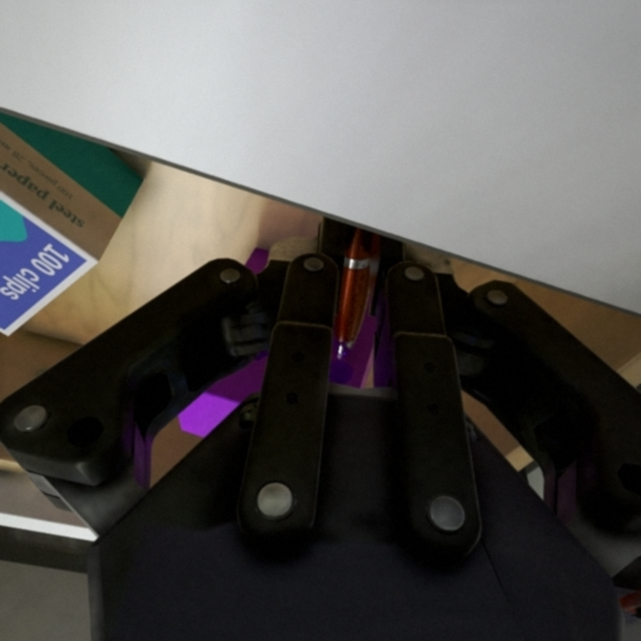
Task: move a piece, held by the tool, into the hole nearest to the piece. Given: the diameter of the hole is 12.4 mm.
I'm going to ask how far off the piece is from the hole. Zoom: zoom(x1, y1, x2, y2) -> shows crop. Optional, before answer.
zoom(250, 250, 400, 400)
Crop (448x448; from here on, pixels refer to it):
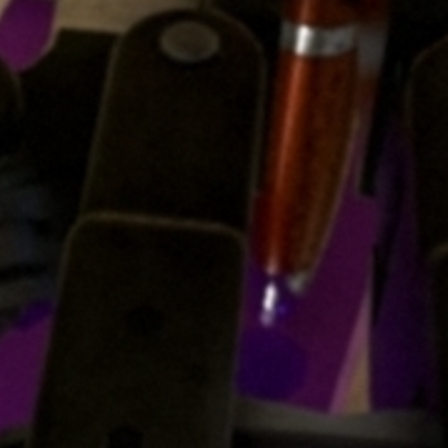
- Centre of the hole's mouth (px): [261, 365]
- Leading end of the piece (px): [272, 318]
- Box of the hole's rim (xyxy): [216, 329, 307, 402]
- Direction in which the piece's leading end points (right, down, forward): [-0.06, 0.67, 0.74]
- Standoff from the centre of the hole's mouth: 5 mm
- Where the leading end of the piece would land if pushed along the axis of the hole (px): [269, 339]
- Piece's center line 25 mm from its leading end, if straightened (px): [291, 190]
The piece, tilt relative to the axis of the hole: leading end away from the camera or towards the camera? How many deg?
1° away
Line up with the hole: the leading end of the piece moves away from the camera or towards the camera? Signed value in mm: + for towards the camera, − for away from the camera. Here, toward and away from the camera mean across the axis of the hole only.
5
